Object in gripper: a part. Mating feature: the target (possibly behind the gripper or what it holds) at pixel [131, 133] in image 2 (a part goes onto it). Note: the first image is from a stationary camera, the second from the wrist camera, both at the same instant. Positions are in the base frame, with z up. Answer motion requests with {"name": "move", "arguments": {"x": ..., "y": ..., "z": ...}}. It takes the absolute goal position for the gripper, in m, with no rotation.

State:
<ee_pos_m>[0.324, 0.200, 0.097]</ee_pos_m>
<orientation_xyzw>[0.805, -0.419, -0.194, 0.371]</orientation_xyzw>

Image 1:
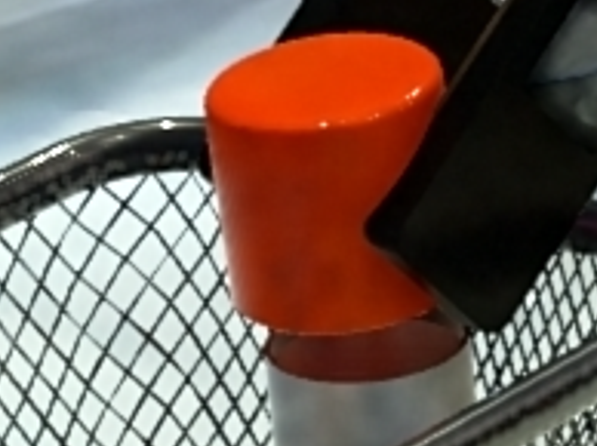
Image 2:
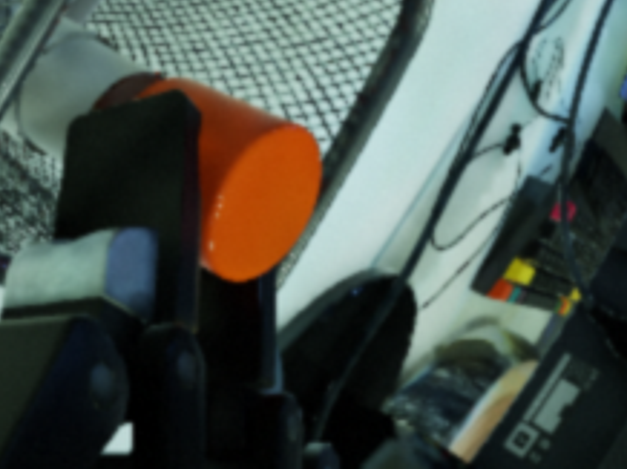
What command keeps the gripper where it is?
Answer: {"name": "move", "arguments": {"x": 0.324, "y": 0.200, "z": 0.097}}
